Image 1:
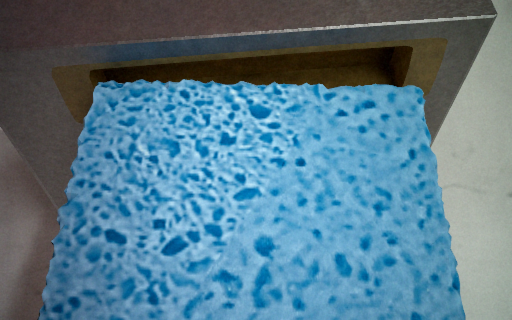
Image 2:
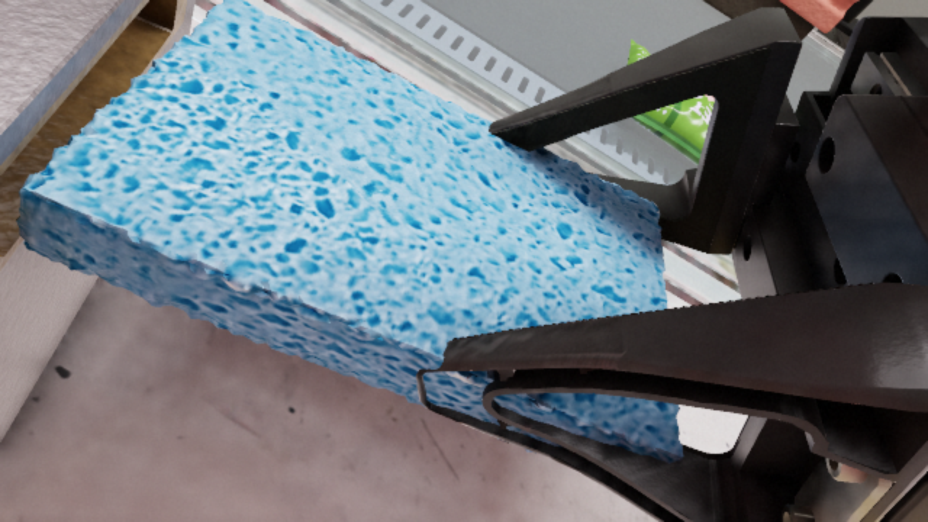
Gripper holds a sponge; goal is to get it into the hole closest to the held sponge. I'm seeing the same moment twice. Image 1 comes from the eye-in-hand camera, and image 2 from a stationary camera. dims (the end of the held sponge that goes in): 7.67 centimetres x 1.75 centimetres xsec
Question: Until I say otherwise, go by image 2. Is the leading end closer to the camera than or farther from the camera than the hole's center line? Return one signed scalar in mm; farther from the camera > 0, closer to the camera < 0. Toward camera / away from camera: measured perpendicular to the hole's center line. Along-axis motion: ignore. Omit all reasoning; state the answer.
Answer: 0.3
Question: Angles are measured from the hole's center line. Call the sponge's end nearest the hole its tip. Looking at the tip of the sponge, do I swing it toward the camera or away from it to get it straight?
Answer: Toward
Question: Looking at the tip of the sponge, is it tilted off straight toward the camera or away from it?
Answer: Away
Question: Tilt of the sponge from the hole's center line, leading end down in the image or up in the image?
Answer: Up
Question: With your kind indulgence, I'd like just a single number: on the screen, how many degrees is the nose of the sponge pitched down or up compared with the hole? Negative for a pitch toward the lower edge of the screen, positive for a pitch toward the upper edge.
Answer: +3°
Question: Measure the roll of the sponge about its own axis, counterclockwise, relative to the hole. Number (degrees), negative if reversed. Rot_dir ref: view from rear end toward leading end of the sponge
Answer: 0
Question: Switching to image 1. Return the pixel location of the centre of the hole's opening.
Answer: (254, 82)
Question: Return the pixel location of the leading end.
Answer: (259, 100)
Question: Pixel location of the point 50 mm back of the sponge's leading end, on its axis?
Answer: (255, 300)
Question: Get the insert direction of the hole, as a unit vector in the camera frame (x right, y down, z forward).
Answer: [-0.10, -0.84, 0.53]
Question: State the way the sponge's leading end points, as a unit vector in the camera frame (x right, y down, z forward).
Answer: [0.02, -0.83, 0.55]
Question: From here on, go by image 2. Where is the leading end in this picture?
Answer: (138, 97)
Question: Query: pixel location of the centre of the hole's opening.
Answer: (106, 87)
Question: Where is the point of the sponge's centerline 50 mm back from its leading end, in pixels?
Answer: (371, 201)
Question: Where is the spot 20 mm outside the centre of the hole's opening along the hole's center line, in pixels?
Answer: (210, 127)
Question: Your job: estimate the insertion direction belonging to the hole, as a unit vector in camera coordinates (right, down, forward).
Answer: [-0.90, -0.33, -0.29]
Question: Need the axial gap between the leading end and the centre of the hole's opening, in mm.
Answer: 5.8 mm
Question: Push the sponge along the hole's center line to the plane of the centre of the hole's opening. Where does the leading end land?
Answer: (107, 85)
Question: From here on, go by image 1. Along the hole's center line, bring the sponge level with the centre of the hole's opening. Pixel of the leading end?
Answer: (256, 82)
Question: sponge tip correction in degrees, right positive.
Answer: -7
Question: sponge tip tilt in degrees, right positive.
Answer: 7
